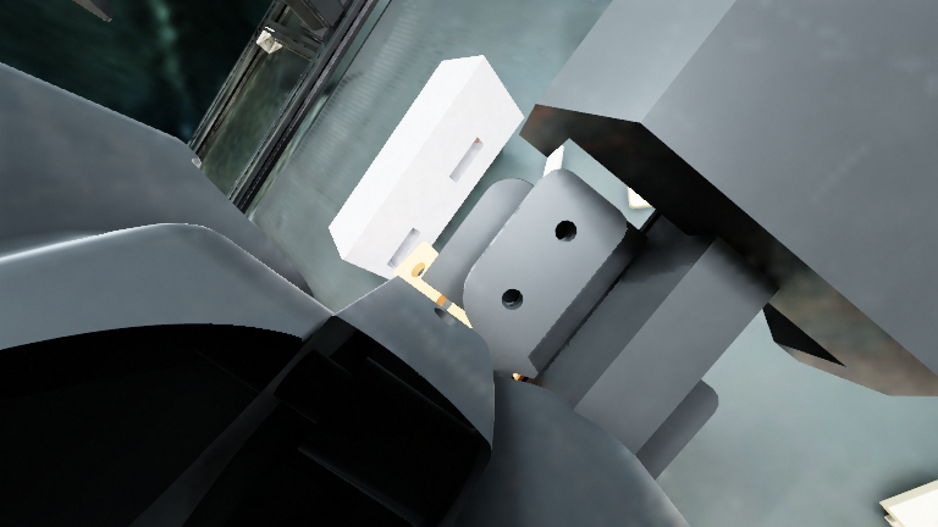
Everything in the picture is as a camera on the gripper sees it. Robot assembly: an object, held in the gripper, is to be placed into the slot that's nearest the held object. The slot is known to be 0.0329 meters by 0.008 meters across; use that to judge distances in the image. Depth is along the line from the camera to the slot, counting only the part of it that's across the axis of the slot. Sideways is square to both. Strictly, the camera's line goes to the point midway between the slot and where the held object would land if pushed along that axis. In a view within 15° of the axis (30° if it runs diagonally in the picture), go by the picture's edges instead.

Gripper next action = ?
Turn the object 10.4° anticlockwise, as seen from its tail end. Then push it straight in.
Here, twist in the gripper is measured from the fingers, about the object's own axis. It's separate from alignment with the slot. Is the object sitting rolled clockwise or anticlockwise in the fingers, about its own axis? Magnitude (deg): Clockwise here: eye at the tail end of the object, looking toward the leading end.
9.3° clockwise
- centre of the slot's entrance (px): (403, 248)
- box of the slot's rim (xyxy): [386, 227, 421, 269]
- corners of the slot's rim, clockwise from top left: (412, 227), (421, 232), (395, 269), (386, 264)
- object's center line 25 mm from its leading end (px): (425, 276)
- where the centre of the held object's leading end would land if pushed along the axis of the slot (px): (403, 249)
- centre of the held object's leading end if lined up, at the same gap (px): (411, 257)
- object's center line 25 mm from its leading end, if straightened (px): (426, 276)
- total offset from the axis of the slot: 0.4 mm
